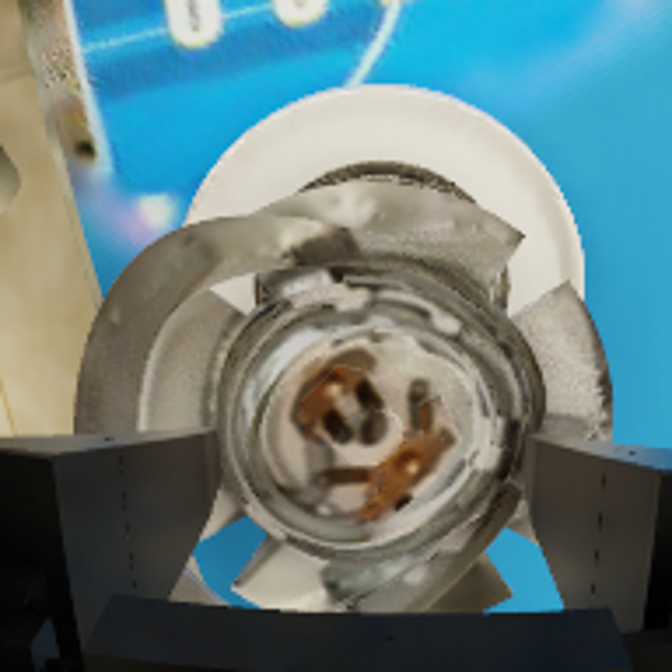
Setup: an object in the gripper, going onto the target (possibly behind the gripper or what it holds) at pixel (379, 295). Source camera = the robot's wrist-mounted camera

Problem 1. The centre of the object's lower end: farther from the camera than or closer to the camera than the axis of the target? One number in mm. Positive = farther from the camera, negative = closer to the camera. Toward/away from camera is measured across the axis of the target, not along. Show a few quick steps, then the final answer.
Leading end at (373, 421), target at (379, 295)
Gap along the axis ≈ 51.3 mm
Pushed straight on, it lands at (376, 330)
Its miss has a component of 35.3 px farther from the camera
Scale that way ≈ 3.59 px/mm
Offset = 35.3 / 3.59 = 9.8 mm
Answer: 9.8

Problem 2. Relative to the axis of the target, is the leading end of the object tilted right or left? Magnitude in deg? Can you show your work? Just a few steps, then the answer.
Leading end at (373, 421)
10 mm back along its center line: (371, 434)
If it were straight, that would be at (372, 444)
The difference has a component of 0.9 px left
At about 5.09 px/mm, that's 0.9 / 5.09 = 0.2 mm
Its back end leans asin(0.2 / 10) = 1° that way, so its leading end points right
Answer: 1° right

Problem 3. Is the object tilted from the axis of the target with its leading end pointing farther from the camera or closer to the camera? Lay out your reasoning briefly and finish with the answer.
Leading end at (373, 421)
10 mm back along its center line: (371, 434)
If it were straight, that would be at (372, 444)
The difference has a component of 9.6 px closer to the camera
At about 4.35 px/mm, that's 9.6 / 4.35 = 2.2 mm
Its back end leans asin(2.2 / 10) = 13° that way, so its leading end points farther from the camera
Answer: Farther
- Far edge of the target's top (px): (372, 475)
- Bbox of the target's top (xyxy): [174, 89, 584, 473]
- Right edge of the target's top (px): (585, 301)
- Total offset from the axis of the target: 9.8 mm
